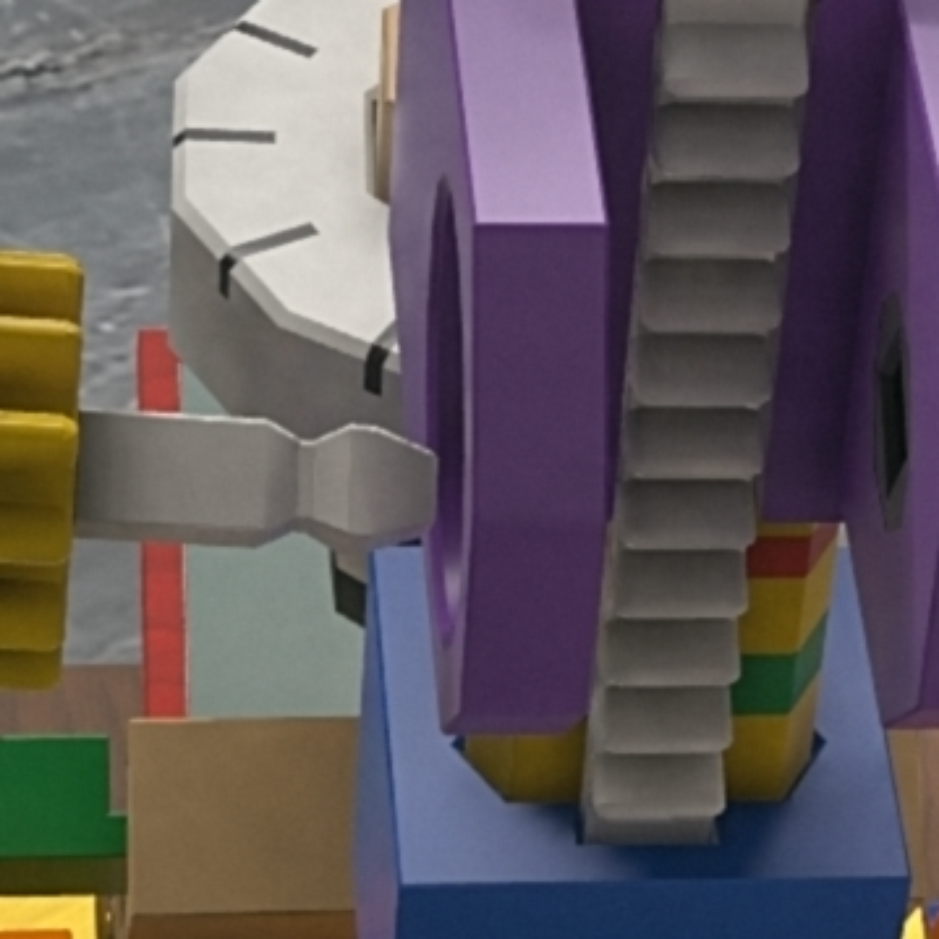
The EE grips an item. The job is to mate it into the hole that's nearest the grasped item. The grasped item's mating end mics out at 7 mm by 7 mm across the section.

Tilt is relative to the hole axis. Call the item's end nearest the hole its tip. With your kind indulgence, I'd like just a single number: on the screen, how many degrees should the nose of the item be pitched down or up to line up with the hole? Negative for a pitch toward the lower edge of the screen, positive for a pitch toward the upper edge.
+4°

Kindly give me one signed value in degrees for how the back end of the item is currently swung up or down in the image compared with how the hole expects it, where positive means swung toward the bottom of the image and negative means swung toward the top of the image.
-4°

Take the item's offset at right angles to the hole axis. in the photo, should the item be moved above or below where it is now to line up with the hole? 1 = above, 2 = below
1

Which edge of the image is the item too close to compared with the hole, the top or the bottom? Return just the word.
bottom

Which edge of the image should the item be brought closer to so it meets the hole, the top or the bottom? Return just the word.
top
